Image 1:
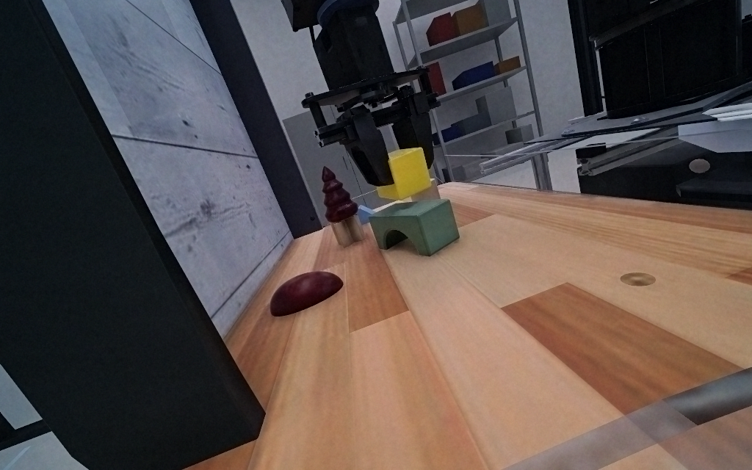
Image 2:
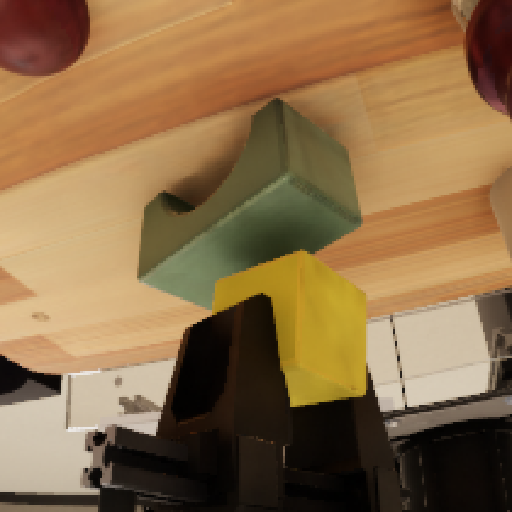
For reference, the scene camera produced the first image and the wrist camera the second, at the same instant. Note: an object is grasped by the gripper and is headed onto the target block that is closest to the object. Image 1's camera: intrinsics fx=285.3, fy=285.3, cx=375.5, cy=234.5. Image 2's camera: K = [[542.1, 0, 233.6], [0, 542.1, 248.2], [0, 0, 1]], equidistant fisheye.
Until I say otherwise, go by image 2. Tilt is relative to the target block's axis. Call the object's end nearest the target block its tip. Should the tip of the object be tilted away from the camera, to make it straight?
Yes

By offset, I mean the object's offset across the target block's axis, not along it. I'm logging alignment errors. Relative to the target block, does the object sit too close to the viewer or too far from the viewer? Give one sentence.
It sits too far from the viewer.

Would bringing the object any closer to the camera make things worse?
No

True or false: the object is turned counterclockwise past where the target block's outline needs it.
False

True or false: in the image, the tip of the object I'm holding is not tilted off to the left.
True

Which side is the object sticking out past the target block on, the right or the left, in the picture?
right

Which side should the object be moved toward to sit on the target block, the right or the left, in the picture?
left

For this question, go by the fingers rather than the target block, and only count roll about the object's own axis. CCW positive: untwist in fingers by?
+2°

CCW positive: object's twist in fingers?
-2°
